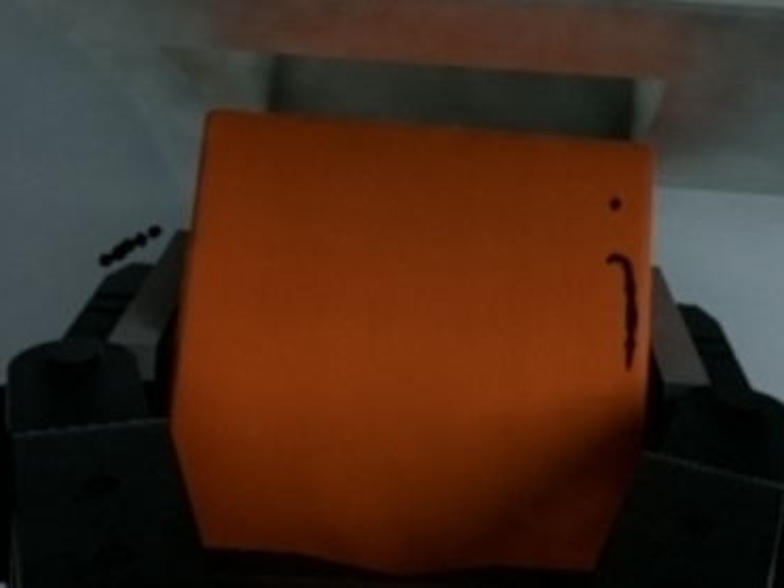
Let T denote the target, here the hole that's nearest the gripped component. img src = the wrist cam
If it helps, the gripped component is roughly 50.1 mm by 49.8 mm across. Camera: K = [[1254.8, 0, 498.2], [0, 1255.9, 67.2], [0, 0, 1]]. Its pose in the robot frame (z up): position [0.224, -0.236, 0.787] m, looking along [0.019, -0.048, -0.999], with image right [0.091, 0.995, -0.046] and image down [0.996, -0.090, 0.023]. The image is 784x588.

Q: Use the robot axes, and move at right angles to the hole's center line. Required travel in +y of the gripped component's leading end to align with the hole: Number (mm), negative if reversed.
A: 2.0
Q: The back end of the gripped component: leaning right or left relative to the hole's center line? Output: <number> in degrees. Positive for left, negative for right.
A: -1
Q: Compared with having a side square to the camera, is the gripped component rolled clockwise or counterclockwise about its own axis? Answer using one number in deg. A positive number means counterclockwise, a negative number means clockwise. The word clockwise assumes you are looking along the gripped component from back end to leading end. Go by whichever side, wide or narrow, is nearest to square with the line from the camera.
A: 0
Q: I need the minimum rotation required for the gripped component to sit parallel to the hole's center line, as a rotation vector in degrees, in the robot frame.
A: [0, 1, -1]
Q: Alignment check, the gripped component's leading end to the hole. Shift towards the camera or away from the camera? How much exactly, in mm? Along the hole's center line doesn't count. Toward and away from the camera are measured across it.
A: Towards, 16.0 mm
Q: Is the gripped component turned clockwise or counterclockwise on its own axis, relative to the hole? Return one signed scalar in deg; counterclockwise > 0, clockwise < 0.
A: -6
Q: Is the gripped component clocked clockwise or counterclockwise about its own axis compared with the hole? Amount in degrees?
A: Clockwise, 6 deg
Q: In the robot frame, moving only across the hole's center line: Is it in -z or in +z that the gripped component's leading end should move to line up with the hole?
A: +z
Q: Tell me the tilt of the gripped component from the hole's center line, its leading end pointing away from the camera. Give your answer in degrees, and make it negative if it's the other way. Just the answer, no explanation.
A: 1
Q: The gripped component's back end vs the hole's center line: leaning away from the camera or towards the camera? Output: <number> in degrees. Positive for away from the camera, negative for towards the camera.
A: -1
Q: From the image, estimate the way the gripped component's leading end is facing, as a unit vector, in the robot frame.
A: [-0.95, 0.14, -0.29]
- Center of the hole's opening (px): (429, 118)
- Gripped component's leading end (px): (427, 166)
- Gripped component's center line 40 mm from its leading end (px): (400, 492)
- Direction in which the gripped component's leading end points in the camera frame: [0.07, -0.96, 0.27]
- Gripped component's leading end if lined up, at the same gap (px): (427, 142)
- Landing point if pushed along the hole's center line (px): (429, 144)
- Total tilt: 1 deg
